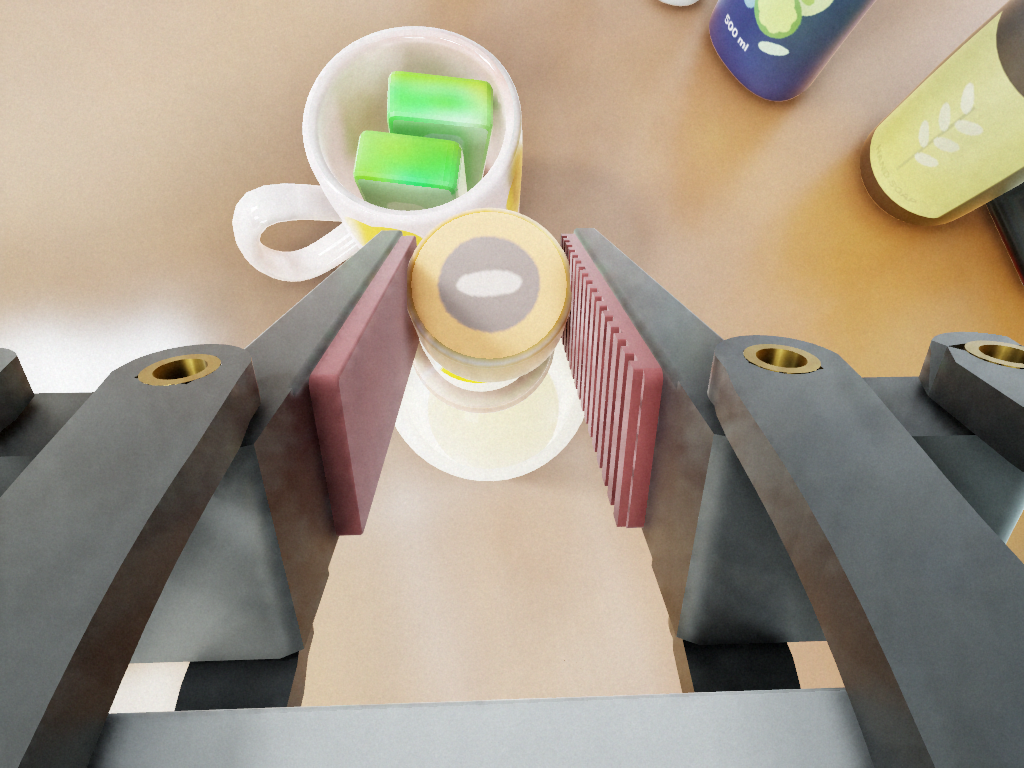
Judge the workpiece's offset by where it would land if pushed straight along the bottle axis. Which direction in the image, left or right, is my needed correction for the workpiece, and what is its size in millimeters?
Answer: Left, 2 mm
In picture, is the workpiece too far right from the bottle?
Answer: Yes
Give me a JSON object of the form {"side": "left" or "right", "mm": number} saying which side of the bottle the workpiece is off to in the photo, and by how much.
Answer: {"side": "right", "mm": 2}
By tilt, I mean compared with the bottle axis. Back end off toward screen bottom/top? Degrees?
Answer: Toward screen top, 2°
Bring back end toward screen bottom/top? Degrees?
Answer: Toward screen bottom, 2°
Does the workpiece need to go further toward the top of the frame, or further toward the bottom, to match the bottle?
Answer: Further toward the bottom
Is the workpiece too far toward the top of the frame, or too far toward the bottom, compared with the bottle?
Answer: Too far toward the top
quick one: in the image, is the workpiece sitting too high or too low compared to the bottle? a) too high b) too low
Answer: a
